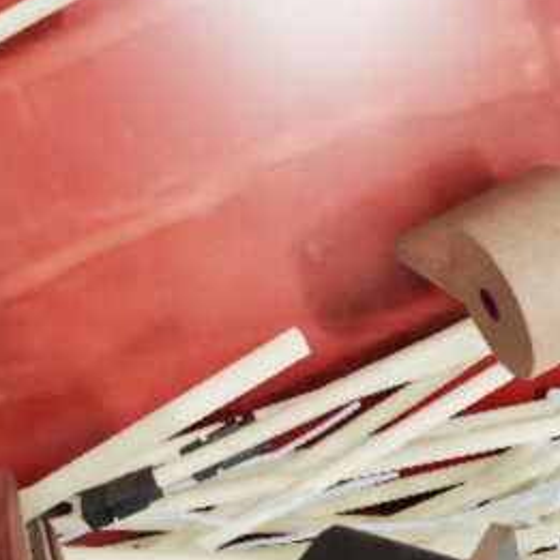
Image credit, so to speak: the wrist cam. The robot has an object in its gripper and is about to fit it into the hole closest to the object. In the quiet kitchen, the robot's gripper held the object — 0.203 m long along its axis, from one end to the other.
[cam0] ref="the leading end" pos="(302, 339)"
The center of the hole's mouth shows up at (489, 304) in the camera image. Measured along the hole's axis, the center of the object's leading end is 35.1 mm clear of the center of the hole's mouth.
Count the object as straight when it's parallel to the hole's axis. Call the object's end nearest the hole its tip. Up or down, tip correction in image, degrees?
Down 4°

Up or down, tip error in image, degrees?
Up 4°

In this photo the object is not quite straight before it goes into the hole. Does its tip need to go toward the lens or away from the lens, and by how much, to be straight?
Toward the lens, 6°

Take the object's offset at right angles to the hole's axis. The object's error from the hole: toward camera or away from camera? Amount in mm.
Toward camera, 4 mm.
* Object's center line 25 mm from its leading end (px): (180, 413)
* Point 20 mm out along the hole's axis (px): (398, 352)
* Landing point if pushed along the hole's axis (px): (469, 252)
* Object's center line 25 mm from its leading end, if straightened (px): (177, 405)
